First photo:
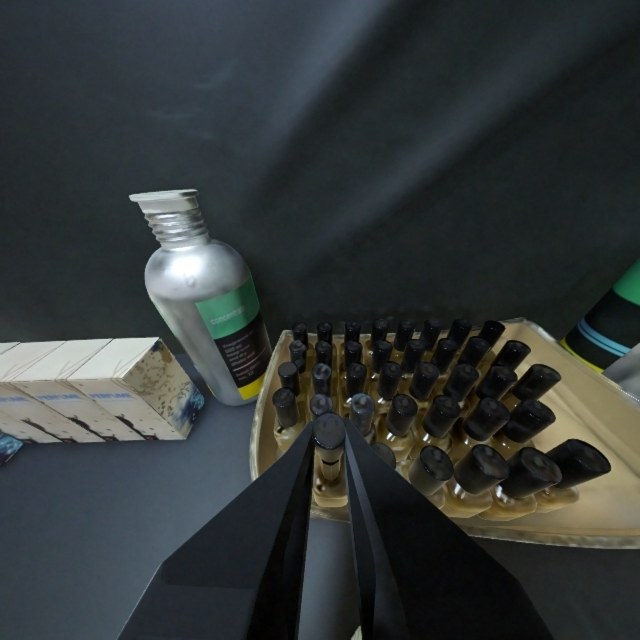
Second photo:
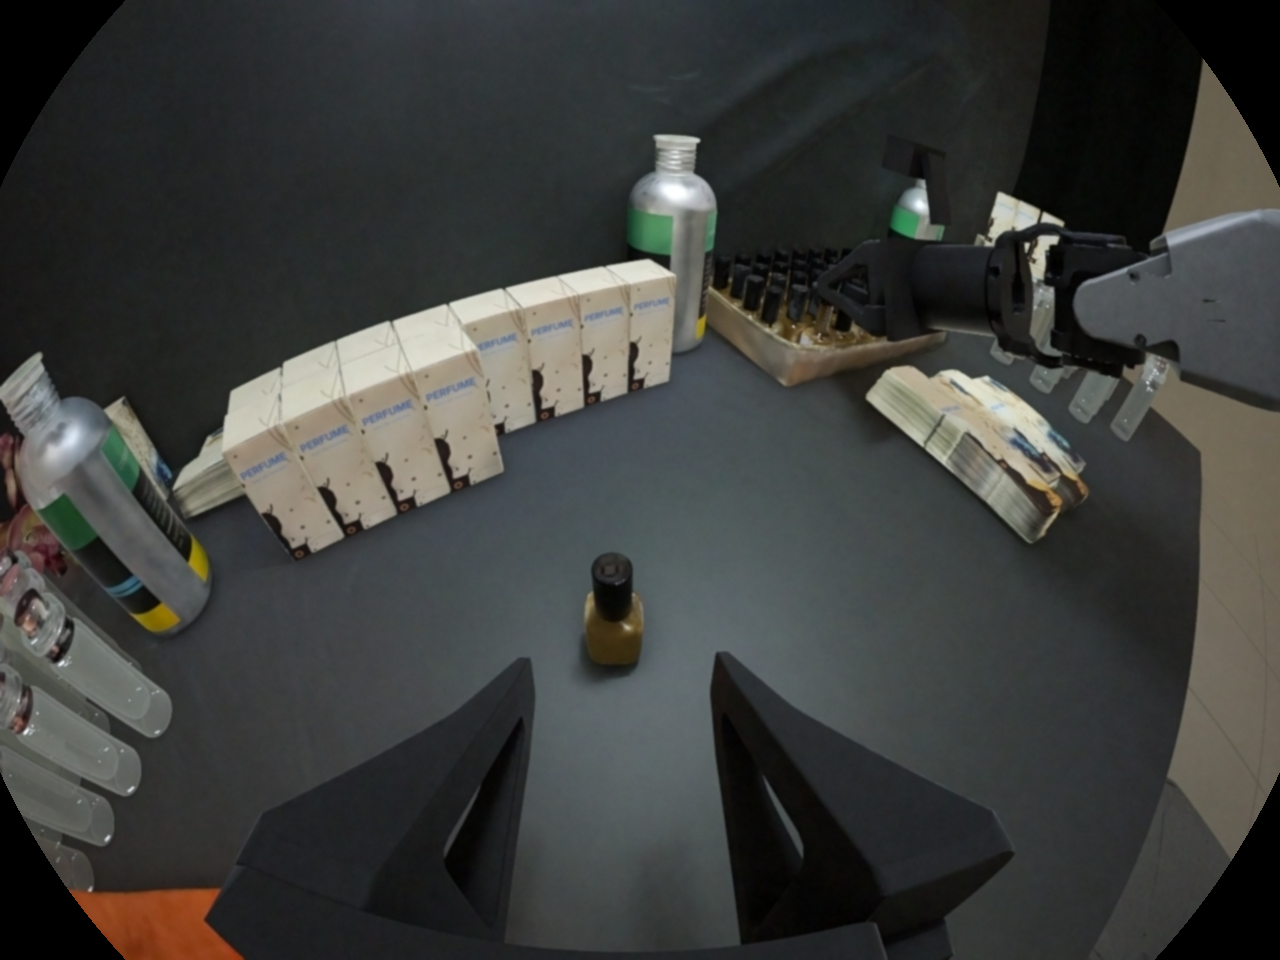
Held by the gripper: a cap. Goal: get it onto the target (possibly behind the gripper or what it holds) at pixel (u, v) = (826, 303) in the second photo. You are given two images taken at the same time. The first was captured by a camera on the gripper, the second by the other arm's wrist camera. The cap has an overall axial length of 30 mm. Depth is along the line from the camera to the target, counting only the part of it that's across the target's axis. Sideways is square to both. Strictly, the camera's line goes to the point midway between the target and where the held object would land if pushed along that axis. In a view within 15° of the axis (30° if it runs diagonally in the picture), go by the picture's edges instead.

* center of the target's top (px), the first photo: [330, 453]
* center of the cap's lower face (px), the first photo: [329, 445]
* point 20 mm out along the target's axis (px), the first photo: [329, 437]
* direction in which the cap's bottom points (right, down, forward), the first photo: [0.05, 0.70, 0.71]
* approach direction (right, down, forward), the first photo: [0.05, 0.79, 0.61]
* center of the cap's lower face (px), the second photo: [825, 298]
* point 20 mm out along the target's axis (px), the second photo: [831, 282]
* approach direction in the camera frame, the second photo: [-0.03, 0.70, 0.71]
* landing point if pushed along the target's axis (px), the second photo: [824, 302]
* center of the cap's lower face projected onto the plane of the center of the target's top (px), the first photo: [330, 447]
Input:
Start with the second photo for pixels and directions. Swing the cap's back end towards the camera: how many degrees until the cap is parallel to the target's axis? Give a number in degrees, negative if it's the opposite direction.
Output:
-5
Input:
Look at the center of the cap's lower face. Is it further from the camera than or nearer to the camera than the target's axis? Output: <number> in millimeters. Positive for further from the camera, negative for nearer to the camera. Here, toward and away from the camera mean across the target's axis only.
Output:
1.6
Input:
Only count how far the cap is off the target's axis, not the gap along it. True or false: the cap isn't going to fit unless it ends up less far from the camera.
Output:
True
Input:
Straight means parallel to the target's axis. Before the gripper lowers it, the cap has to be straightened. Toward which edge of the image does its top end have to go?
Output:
Left
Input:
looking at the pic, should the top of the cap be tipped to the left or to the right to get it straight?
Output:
left
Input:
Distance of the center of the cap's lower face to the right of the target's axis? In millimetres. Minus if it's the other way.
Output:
-2.1
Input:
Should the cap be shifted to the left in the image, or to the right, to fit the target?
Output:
It should be shifted to the right.
